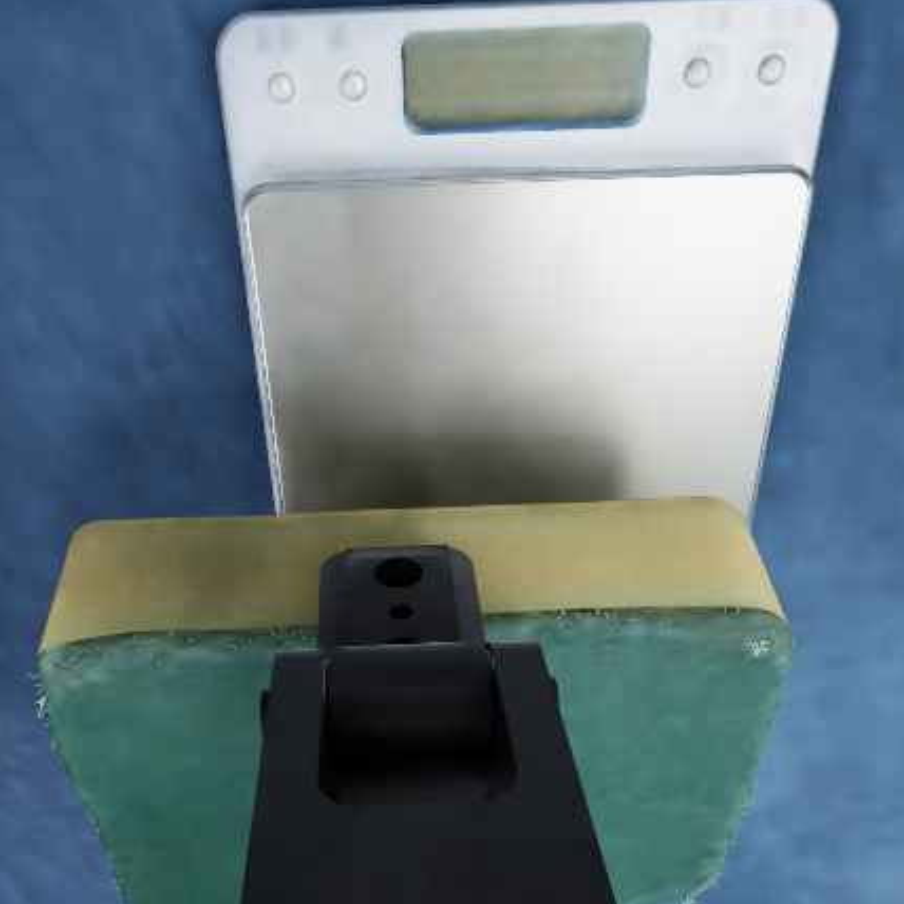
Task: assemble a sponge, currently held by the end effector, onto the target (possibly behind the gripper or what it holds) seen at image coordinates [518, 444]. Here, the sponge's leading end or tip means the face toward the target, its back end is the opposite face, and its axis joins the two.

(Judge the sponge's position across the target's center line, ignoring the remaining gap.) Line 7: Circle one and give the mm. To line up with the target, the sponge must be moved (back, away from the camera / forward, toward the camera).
Forward, toward the camera, 24.9 mm
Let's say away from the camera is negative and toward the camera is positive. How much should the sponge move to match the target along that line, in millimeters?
+24.9 mm
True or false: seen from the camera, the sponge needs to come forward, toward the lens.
True
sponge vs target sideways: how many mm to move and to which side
22.1 mm, right
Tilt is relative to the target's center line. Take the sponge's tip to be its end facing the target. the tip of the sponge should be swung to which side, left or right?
right
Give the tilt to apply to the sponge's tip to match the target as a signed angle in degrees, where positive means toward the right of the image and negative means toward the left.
+3°
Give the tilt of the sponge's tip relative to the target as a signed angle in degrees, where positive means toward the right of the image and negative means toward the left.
-3°
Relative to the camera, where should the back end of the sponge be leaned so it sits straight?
Toward the camera
